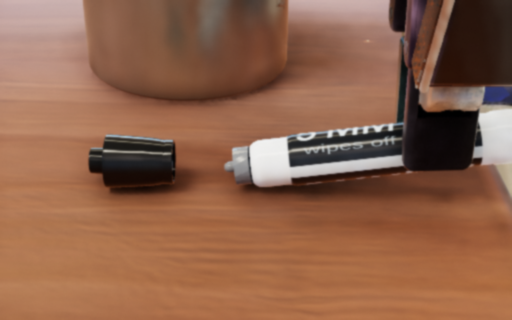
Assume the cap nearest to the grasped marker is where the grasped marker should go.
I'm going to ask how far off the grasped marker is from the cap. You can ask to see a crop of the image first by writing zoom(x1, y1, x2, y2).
zoom(110, 30, 390, 310)
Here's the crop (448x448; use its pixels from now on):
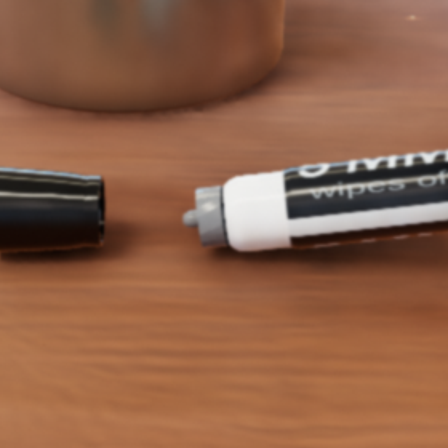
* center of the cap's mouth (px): (102, 211)
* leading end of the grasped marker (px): (182, 220)
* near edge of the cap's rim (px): (99, 210)
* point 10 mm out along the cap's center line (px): (148, 211)
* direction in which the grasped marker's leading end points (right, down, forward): [-0.99, 0.11, 0.08]
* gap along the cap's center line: 17.3 mm
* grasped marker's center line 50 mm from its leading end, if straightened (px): (412, 224)
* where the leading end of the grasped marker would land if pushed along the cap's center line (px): (102, 219)
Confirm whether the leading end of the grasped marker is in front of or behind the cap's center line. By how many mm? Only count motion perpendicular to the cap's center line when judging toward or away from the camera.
Can't tell exactly from this view: somewhere between 13.0 mm in front and 5.0 mm behind. A closer look or another angle would help.
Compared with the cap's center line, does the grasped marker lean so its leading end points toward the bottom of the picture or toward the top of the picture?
down
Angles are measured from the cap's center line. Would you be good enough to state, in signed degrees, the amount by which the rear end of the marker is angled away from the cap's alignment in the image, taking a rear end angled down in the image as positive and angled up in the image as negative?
-7°
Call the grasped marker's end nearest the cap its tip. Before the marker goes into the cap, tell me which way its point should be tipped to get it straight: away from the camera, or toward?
Toward
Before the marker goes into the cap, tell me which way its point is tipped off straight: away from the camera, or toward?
Away
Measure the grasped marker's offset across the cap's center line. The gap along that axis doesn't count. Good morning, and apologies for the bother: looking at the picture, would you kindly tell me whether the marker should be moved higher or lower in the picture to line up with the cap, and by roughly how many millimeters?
Higher, by 1.7 mm
